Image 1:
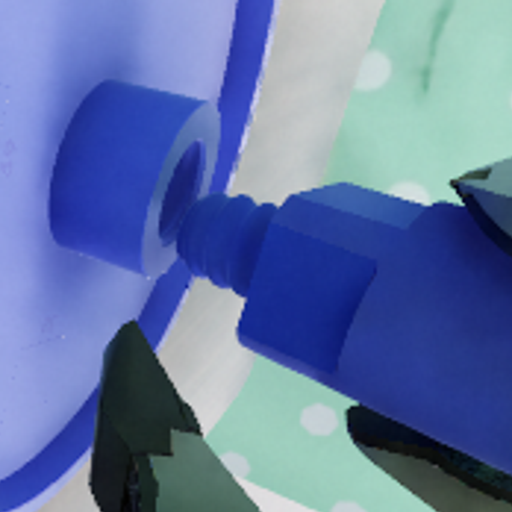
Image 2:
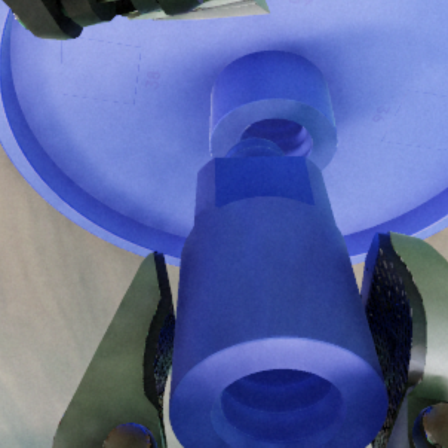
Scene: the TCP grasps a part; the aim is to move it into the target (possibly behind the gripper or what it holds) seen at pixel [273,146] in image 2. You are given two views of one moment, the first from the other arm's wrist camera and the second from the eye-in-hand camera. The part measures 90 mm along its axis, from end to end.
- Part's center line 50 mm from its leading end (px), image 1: [398, 304]
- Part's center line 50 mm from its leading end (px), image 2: [264, 267]
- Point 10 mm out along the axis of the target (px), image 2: [275, 168]
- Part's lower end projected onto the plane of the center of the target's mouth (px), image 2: [253, 146]
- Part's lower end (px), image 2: [253, 158]
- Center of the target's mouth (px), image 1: [182, 194]
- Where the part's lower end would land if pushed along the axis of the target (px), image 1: [175, 221]
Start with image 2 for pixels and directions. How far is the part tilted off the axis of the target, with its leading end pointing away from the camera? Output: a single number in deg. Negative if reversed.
14
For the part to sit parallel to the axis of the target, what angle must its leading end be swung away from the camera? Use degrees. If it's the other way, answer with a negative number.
-14
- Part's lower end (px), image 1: [195, 227]
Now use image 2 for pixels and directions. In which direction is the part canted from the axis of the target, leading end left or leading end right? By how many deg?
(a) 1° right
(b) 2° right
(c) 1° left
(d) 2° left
d
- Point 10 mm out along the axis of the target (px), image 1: [221, 205]
